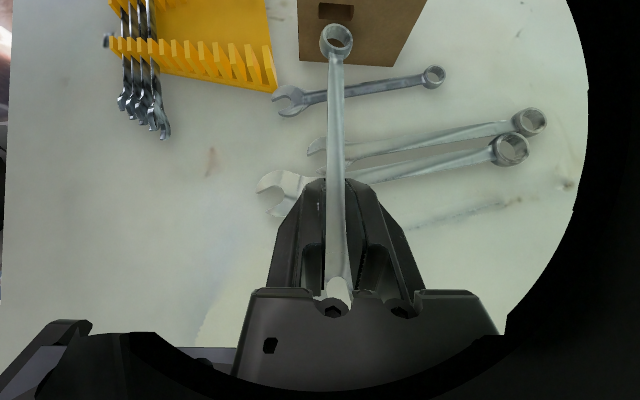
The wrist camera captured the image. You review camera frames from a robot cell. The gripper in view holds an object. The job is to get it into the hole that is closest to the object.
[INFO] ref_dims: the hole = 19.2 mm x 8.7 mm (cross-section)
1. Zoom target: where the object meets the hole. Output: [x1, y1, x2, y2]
[250, 0, 440, 190]
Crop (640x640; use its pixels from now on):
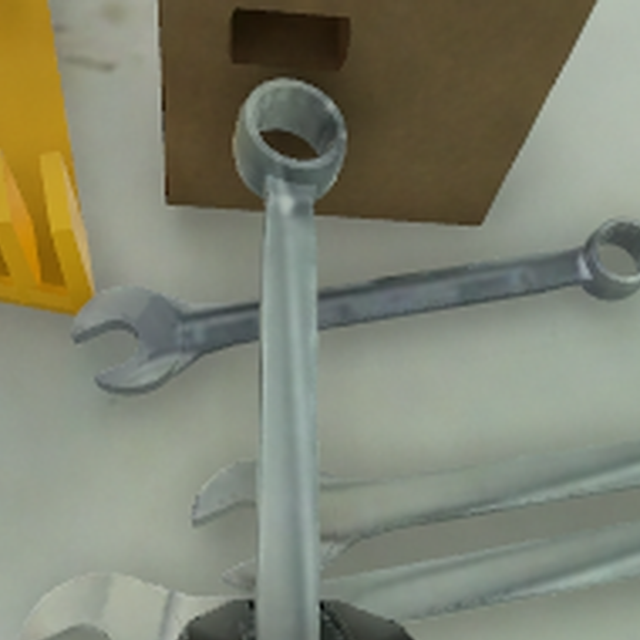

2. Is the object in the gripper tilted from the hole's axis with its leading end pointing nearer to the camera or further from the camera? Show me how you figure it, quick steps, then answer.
Leading end at [290, 98]
50 mm back along its center line: [287, 371]
If it were straight, that would be at [285, 379]
The difference has a component of 7.7 px nearer to the camera
At about 3.59 px/mm, that's 7.7 / 3.59 = 2.1 mm
Its tail end leans asin(2.1 / 50) = 2° that way, so its leading end points further from the camera
Answer: further

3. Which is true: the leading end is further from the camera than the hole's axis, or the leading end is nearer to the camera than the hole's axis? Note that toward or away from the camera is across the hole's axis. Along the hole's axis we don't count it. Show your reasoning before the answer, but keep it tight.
Leading end at [290, 98], hole at [288, 41]
Gap along the axis ≈ 3.9 mm
Pushed straight in, it lands at [290, 78]
Its miss has a component of 36.9 px further from the camera
Scale that way ≈ 5.99 px/mm
Offset = 36.9 / 5.99 = 6.2 mm
Answer: further

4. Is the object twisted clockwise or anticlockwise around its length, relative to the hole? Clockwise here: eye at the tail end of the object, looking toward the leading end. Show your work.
Across its leading end, its midline runs from [260, 92] to [318, 104]
Matched to the hole, that would run from [260, 96] to [319, 100]
So it's rolled about 8° clockwise
Answer: clockwise
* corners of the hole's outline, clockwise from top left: [229, 7], [354, 17], [343, 72], [226, 63]
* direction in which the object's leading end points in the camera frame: [0.02, -0.98, 0.20]
